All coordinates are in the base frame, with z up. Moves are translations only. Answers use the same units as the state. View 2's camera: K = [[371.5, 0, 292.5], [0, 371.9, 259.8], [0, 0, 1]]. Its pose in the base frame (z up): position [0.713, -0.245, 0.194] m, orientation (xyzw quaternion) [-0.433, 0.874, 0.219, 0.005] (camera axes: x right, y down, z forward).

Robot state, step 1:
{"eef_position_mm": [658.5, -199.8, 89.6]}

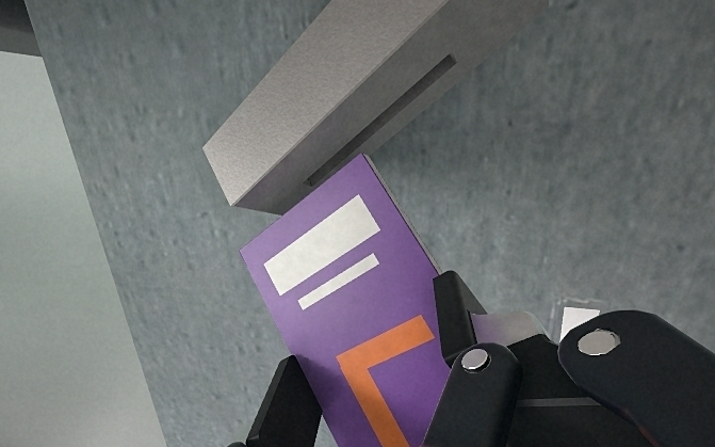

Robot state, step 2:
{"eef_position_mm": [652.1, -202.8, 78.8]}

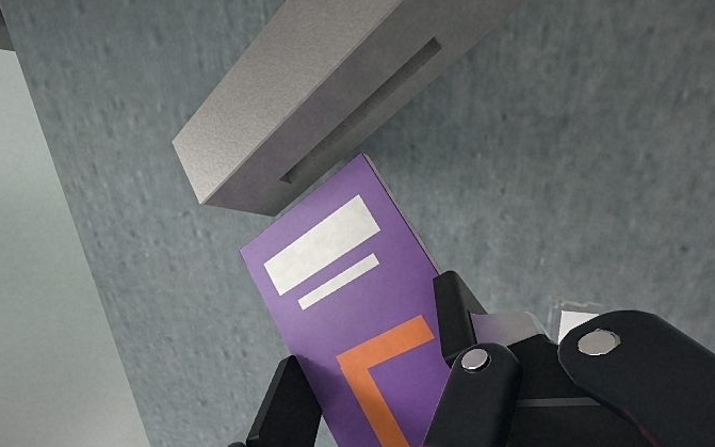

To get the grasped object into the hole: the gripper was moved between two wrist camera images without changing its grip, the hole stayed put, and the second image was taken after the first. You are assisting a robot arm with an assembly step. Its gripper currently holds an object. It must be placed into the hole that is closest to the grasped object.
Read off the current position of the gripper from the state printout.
[652.1, -202.8, 78.8]
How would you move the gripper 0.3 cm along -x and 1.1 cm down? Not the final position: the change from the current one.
[-3.0, 0.0, -11.0]
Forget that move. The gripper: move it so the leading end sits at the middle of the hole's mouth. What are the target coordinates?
[663.8, -236.8, 83.4]
